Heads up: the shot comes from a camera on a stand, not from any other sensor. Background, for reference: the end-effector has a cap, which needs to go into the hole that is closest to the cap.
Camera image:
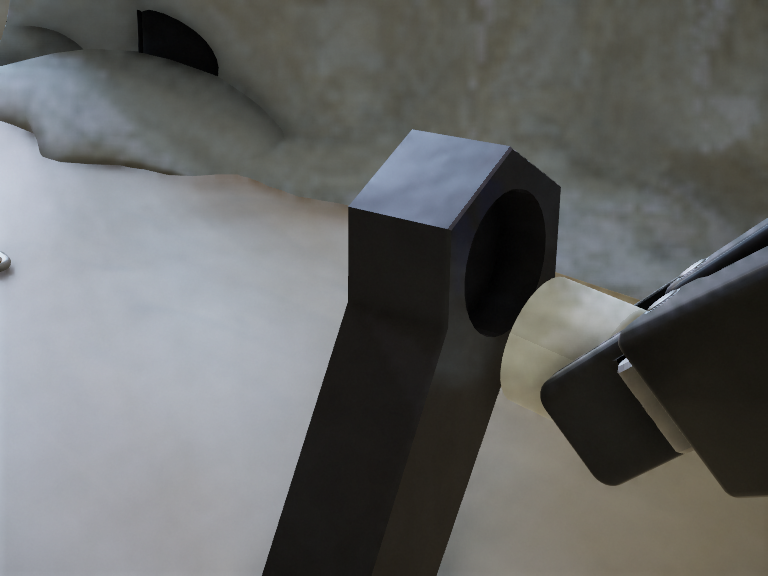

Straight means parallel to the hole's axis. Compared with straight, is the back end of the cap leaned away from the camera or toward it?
Away from the camera
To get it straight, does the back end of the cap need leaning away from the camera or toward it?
Toward the camera
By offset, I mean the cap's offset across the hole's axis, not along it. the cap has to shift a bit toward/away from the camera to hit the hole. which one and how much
toward, 2.0 mm
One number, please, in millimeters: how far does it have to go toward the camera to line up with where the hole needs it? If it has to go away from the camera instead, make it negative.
+2.0 mm
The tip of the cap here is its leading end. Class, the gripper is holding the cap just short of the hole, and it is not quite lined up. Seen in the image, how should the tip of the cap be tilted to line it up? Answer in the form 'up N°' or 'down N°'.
down 7.7°
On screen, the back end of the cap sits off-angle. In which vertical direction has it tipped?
Down
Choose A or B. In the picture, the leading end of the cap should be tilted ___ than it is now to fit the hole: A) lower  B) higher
A
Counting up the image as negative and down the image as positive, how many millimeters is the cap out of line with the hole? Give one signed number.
+12.8 mm
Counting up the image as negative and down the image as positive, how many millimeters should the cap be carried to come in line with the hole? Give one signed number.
-12.8 mm
